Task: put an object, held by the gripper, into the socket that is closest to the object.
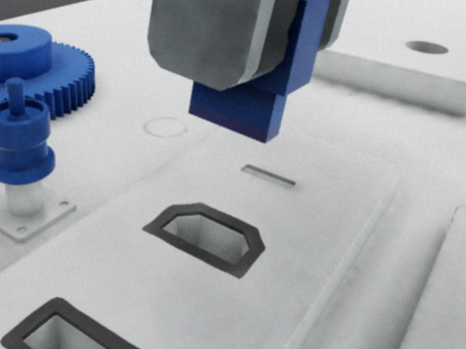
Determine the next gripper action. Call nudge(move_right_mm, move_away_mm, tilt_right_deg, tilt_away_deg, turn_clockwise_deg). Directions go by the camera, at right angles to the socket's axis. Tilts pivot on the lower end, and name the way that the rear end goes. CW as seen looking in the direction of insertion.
nudge(-3.6, -2.4, -6, -4, 0)
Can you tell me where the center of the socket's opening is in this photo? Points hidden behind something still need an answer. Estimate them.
(208, 233)
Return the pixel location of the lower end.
(235, 122)
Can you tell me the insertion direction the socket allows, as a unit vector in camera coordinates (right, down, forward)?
[-0.05, 0.91, 0.41]
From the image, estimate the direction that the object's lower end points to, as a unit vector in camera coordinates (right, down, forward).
[-0.16, 0.92, 0.35]
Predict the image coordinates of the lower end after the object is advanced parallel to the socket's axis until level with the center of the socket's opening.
(226, 227)
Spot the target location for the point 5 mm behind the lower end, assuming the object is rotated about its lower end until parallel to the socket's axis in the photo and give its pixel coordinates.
(236, 98)
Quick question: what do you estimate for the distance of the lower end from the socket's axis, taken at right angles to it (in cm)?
0.43
